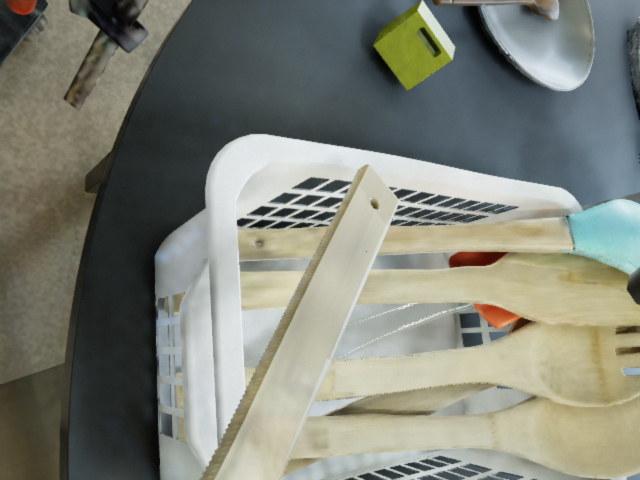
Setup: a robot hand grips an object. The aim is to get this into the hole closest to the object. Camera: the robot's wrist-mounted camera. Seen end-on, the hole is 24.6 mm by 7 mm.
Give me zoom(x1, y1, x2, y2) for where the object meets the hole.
zoom(130, 0, 490, 360)
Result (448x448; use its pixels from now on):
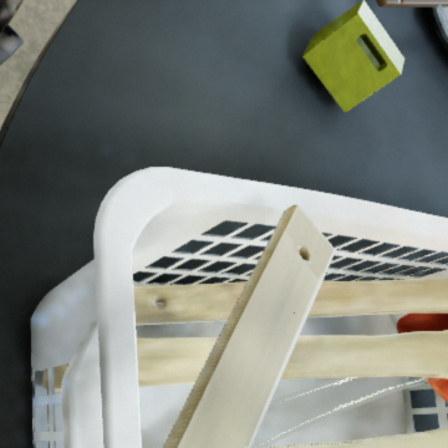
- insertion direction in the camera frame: [0.25, -0.56, 0.79]
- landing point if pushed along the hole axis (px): (373, 48)
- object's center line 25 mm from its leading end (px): (292, 265)
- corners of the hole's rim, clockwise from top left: (355, 39), (364, 32), (388, 65), (378, 72)
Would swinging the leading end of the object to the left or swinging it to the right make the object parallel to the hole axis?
left
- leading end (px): (311, 229)
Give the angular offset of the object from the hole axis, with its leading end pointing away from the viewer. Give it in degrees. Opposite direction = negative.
-1
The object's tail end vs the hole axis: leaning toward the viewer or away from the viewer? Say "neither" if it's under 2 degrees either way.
neither
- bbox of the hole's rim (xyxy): [355, 32, 388, 72]
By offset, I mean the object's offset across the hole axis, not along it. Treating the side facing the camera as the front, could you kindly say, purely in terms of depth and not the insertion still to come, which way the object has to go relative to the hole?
Toward the back
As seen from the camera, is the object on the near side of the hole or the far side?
near
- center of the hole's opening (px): (371, 52)
